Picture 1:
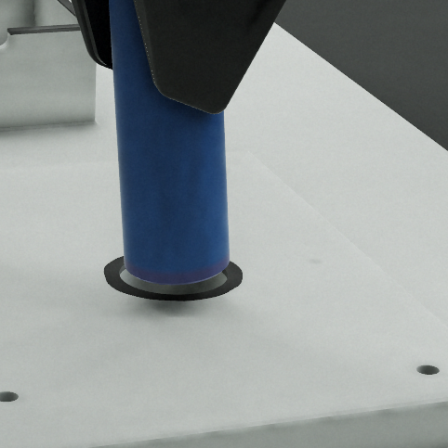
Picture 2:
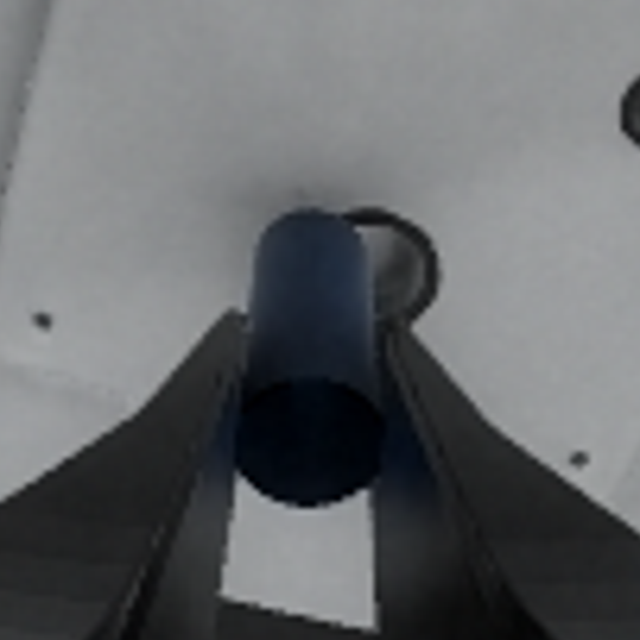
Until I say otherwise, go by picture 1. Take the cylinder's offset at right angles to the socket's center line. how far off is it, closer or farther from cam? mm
closer, 10.2 mm
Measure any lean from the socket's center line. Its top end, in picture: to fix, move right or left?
right
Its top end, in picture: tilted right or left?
left
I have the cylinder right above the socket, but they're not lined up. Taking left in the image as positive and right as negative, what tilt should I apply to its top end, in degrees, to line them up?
-4.3°
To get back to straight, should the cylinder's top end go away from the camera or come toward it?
Away
